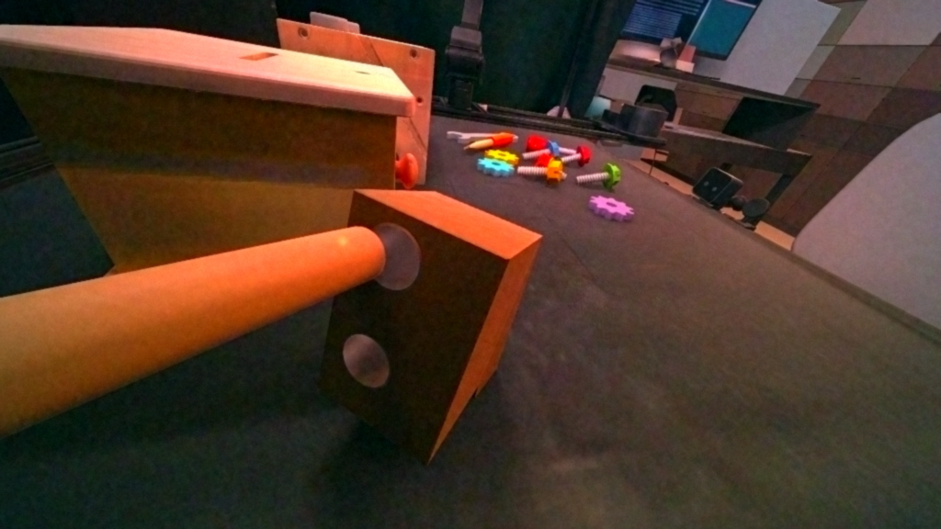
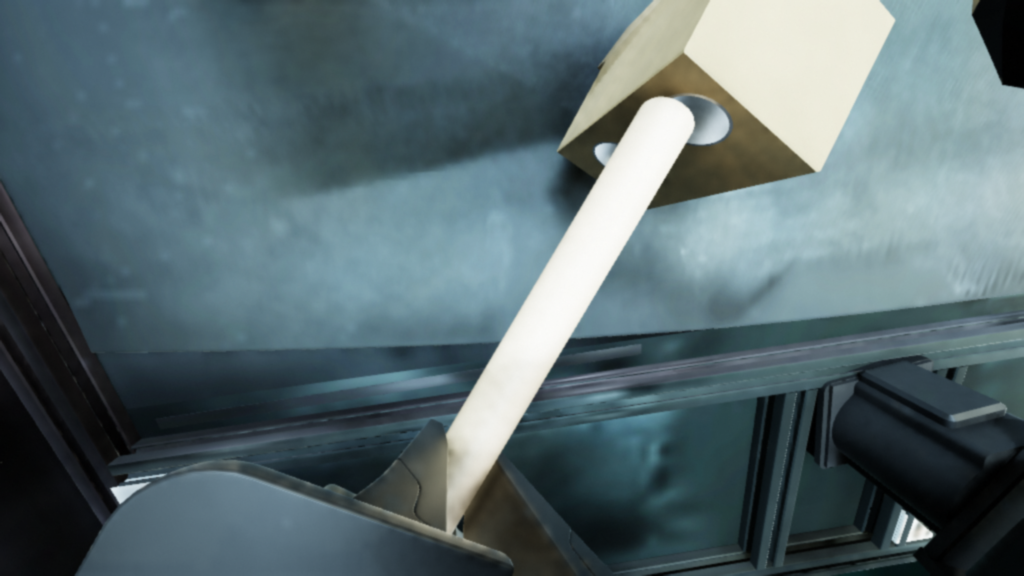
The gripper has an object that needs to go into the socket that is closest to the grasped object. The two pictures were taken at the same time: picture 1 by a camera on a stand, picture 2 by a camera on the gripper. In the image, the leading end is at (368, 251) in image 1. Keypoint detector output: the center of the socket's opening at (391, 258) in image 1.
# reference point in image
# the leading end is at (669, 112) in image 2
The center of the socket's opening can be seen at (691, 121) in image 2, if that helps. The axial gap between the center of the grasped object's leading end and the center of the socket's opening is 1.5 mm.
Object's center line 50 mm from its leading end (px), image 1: (89, 342)
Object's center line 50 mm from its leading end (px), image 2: (573, 280)
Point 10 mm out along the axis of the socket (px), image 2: (674, 154)
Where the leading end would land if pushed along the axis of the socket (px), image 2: (672, 107)
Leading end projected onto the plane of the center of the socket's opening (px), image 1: (371, 250)
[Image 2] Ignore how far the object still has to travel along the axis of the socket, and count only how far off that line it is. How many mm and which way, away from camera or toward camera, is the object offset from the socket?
2.5 mm toward the camera.
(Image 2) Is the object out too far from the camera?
No
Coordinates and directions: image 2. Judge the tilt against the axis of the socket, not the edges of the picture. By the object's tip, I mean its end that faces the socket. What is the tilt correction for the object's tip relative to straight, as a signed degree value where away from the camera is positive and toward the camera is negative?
+4°
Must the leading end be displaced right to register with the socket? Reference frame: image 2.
Yes
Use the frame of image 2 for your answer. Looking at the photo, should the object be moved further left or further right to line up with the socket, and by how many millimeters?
Further right, 6.1 mm
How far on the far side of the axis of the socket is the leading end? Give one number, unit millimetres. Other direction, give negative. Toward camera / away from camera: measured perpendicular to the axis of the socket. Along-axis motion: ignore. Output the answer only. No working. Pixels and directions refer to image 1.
5.6
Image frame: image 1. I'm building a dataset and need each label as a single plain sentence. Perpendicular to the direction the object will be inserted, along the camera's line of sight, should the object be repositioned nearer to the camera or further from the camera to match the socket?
It should be repositioned nearer to the camera.
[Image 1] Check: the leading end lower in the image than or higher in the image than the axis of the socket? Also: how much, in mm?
Higher, 3.4 mm
